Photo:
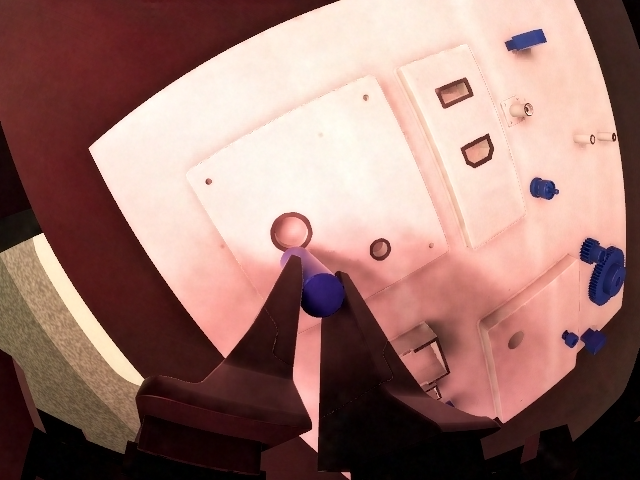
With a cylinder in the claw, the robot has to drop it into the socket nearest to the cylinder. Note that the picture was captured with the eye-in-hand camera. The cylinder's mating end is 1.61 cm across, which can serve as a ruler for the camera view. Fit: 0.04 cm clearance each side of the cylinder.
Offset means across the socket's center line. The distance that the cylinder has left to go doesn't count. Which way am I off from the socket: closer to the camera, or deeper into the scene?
Deeper into the scene.
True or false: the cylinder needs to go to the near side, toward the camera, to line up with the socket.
True
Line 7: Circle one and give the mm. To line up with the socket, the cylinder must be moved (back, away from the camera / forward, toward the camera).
Forward, toward the camera, 11 mm
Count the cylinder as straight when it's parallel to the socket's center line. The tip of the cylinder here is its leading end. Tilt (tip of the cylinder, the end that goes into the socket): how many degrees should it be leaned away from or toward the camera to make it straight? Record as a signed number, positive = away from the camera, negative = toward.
-6°
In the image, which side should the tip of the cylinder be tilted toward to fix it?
Right
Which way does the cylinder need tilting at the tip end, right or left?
Right
